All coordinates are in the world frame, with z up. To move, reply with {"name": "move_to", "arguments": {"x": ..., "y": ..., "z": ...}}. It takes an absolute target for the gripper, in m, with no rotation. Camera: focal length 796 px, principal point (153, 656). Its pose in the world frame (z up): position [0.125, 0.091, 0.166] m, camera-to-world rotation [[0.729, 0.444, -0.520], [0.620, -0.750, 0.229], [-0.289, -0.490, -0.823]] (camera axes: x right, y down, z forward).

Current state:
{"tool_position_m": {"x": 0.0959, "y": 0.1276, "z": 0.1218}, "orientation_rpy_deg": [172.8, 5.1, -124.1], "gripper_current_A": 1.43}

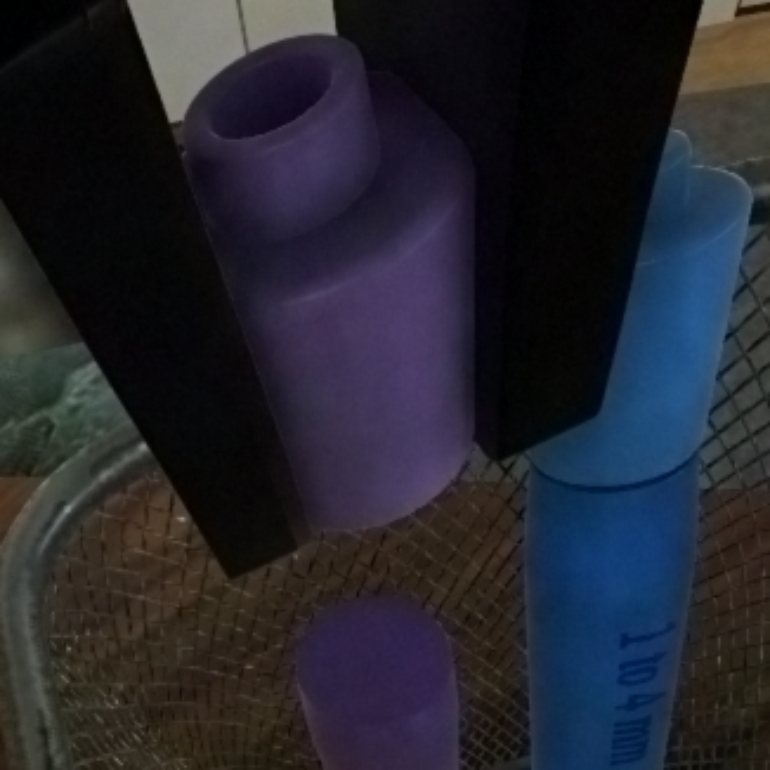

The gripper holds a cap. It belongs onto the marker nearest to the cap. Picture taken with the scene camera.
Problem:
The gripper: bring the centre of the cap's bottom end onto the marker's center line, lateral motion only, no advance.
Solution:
{"name": "move_to", "arguments": {"x": 0.0963, "y": 0.1254, "z": 0.1218}}
